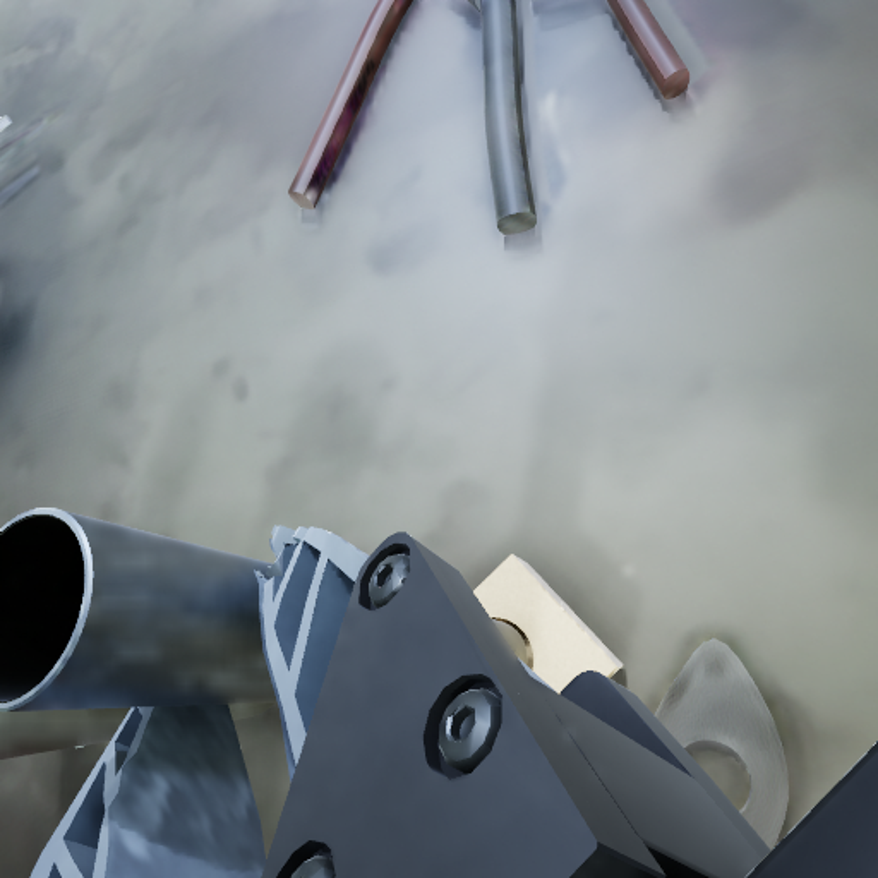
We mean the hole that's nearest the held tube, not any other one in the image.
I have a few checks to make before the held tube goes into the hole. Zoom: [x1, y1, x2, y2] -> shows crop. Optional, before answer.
[400, 570, 580, 750]
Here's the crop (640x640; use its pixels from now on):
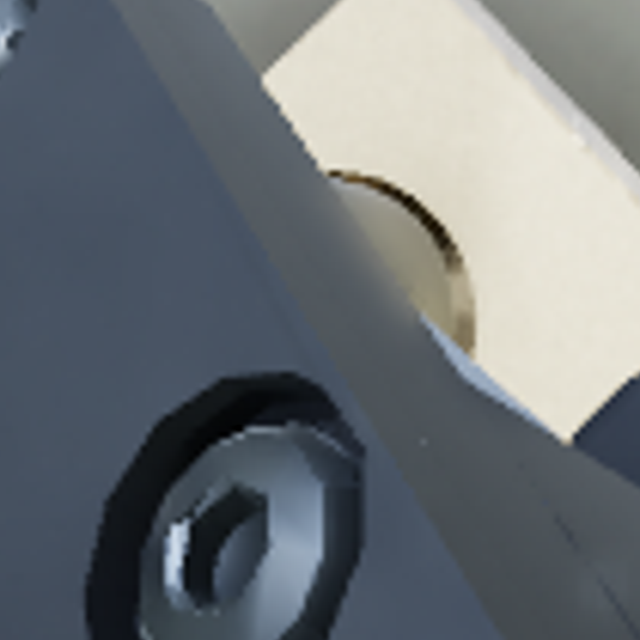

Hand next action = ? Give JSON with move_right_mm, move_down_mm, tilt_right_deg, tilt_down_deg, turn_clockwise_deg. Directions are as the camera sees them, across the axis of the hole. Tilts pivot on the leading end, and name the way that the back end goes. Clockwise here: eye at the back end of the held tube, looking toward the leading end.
{"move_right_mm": -0.3, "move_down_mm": 0.3, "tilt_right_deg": 6, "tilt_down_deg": 3, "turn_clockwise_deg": 0}

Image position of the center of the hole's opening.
(337, 315)

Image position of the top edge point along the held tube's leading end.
(333, 182)

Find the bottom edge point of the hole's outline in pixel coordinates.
(341, 464)

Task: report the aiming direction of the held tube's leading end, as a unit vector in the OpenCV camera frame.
[0.40, 0.32, 0.86]

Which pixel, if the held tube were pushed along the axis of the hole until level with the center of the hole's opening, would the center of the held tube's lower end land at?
(341, 311)
